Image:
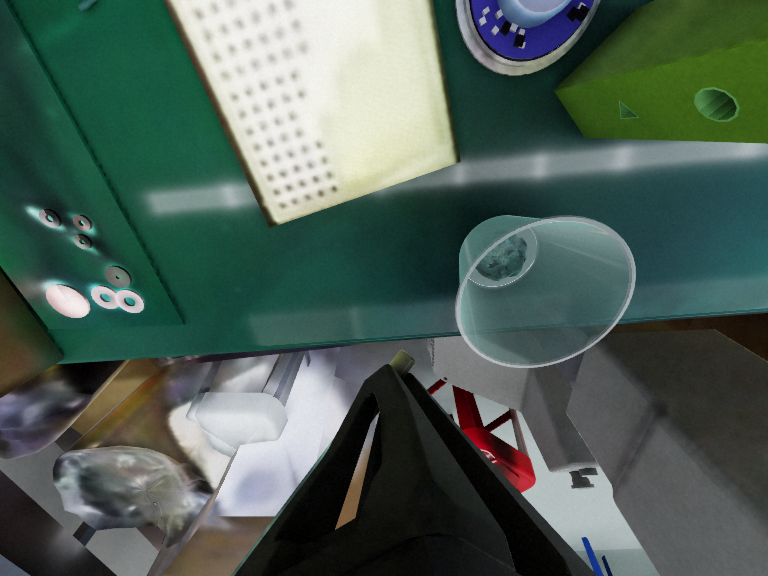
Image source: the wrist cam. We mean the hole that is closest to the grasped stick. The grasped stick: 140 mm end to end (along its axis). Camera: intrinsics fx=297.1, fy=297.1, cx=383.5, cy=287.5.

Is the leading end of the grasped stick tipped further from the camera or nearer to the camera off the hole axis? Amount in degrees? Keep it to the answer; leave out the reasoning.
further, 27 degrees
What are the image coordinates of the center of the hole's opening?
[715, 105]
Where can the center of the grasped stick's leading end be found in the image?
[408, 354]
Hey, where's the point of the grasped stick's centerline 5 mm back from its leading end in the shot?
[401, 364]
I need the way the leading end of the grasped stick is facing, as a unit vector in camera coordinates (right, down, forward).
[0.61, -0.77, 0.17]
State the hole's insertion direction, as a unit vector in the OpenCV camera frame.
[0.69, -0.64, -0.34]
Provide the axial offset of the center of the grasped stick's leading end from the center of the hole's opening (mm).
123.6 mm
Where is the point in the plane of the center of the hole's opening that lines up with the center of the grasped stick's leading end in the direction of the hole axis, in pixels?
[720, 109]
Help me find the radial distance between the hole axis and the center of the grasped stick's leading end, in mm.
1.6 mm
